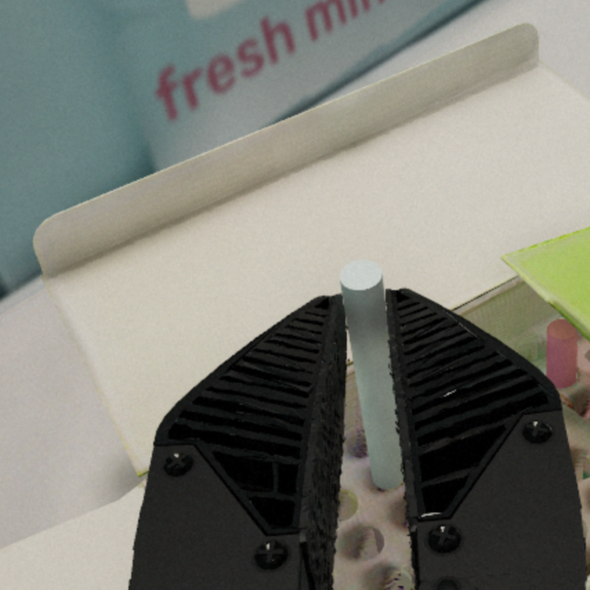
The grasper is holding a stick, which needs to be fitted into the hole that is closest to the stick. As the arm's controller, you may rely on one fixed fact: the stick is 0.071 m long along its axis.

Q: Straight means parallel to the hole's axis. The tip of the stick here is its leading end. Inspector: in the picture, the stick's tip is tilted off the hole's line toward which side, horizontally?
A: Left
